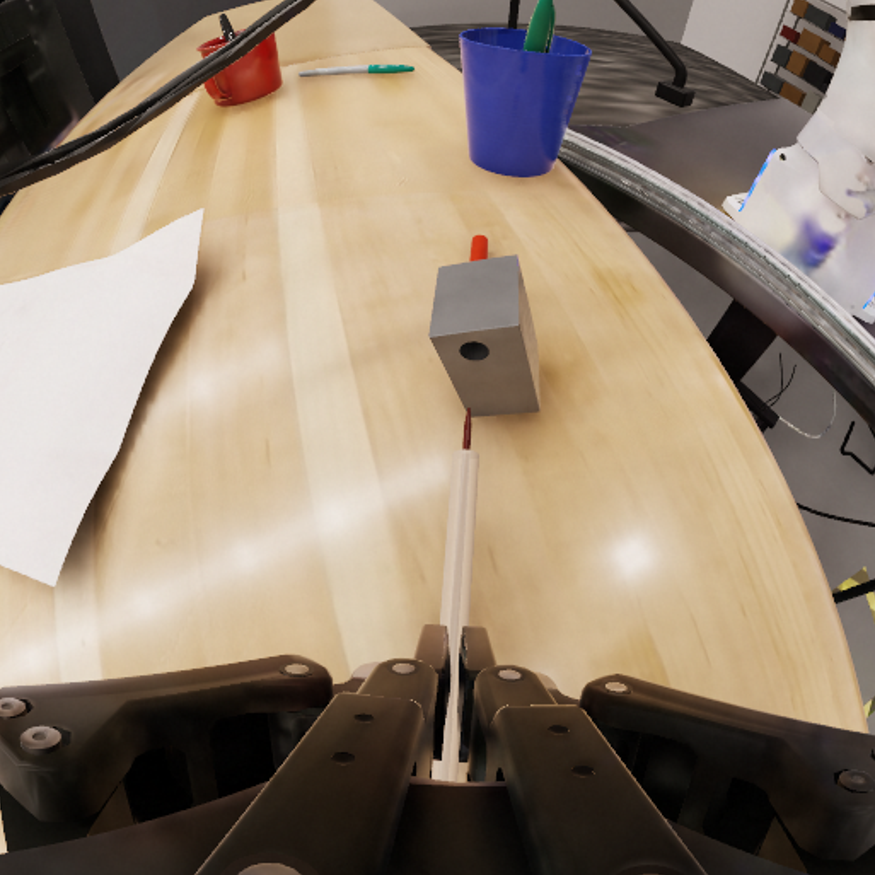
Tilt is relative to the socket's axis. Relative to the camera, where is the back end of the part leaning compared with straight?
Away from the camera
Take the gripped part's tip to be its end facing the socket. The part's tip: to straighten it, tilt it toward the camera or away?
Away, by 5°.
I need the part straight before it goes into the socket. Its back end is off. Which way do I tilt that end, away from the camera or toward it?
Toward the camera.
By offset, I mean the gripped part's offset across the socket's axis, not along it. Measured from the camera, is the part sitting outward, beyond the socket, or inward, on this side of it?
Outward
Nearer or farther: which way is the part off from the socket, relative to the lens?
Farther
